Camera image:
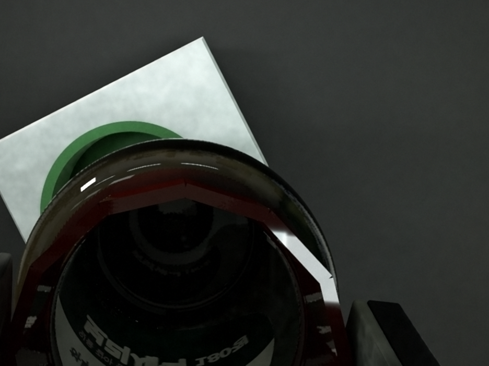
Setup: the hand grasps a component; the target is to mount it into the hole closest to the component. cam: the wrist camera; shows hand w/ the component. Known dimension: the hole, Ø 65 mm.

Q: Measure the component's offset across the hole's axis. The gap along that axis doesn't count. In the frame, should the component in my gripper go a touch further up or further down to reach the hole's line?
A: up
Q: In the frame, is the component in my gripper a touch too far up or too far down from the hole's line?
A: down
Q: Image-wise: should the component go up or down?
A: Up
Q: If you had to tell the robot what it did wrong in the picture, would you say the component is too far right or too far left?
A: I'd say it's too far right.
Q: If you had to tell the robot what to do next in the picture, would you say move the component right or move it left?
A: I'd say move it left.
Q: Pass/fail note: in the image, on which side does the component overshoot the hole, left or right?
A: Right
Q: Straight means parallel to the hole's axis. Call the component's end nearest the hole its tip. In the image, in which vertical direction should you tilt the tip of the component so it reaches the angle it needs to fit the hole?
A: Up
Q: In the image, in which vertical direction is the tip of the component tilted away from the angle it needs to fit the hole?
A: Down
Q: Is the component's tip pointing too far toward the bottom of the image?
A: Yes
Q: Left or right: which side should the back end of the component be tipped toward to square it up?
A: Left
